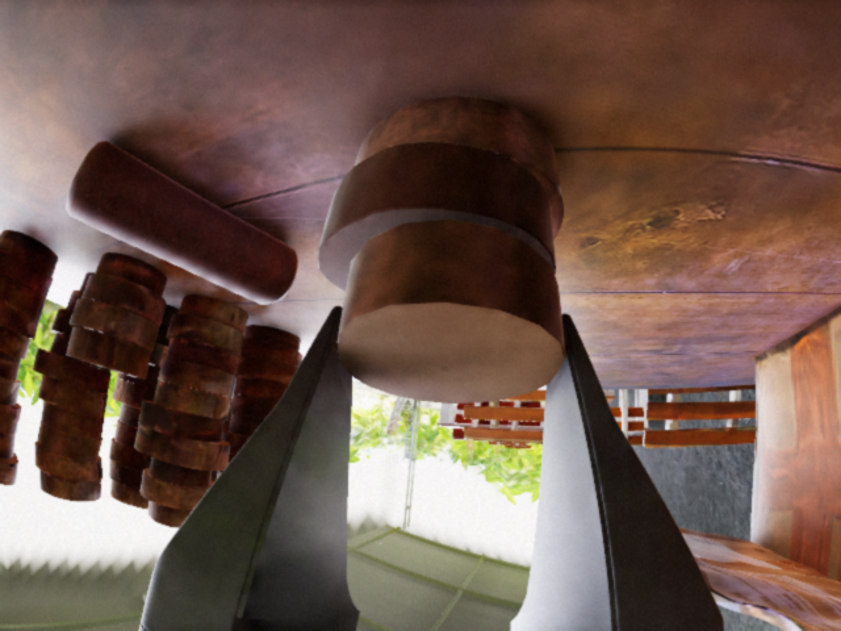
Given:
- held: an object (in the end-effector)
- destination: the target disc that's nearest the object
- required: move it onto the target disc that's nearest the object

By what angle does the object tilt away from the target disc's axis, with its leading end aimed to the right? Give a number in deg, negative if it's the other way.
-1

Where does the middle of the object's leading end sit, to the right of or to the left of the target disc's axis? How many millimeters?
right, 3 mm

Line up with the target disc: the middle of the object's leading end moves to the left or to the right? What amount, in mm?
left, 3 mm

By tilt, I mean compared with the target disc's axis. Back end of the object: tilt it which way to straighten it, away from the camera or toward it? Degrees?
Away from the camera, 10°

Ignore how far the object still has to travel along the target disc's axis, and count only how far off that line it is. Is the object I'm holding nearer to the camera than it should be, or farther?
It's nearer than it should be.

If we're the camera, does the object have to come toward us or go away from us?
away from us

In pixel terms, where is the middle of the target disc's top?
(439,280)

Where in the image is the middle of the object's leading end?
(451,297)

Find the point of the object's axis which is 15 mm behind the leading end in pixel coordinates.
(448,353)

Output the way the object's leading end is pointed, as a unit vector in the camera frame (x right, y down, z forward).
[0.08, -0.87, 0.48]

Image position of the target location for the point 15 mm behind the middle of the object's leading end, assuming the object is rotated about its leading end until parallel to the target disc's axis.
(446,357)

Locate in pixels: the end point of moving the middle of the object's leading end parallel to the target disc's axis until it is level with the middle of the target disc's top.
(453,272)

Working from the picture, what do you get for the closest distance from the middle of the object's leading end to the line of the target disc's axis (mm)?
7 mm
